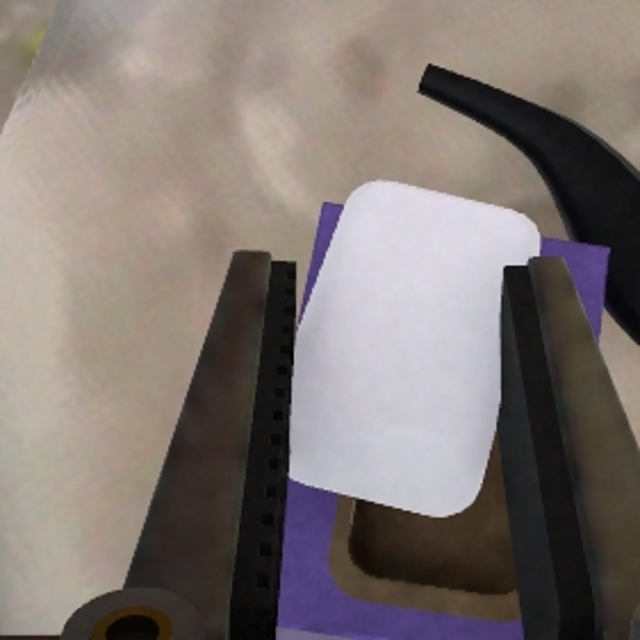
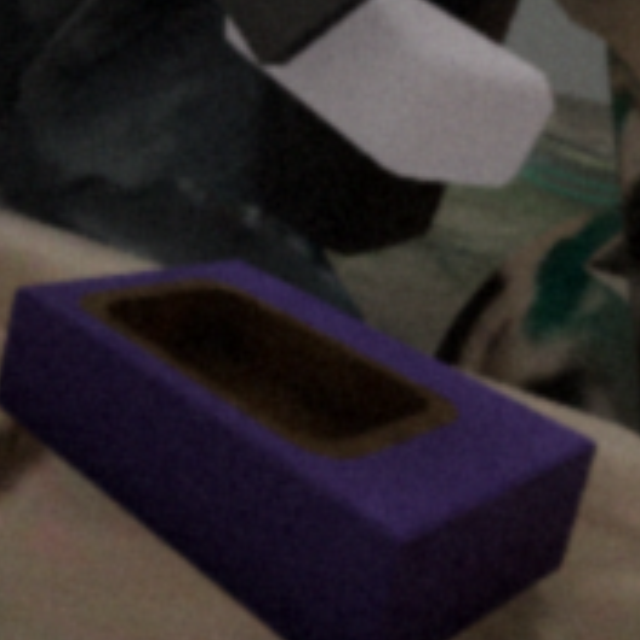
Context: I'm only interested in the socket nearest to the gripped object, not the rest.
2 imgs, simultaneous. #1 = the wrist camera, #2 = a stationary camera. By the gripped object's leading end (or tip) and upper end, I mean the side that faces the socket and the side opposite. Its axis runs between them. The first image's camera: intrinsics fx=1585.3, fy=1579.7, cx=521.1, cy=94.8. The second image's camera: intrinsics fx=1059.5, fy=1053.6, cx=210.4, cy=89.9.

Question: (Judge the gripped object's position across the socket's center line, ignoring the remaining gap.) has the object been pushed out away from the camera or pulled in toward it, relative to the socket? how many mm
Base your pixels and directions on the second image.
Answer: pushed out away from the camera, 7.1 mm
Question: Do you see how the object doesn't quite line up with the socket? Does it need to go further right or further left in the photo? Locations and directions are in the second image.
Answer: It needs to go further left.
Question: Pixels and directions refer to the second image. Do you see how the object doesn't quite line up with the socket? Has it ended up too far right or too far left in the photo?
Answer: It's ended up too far right.
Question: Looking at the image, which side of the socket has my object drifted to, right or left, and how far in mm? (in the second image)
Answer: Right, 4.5 mm
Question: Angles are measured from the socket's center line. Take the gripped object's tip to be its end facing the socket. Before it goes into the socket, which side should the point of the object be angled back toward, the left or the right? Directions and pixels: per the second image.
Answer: It should be angled back toward the right.
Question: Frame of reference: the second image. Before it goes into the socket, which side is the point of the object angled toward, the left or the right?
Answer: It's angled toward the left.
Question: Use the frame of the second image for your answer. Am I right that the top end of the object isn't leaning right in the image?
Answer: No
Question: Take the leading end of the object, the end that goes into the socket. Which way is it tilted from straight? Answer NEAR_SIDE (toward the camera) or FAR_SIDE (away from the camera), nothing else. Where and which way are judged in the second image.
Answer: FAR_SIDE
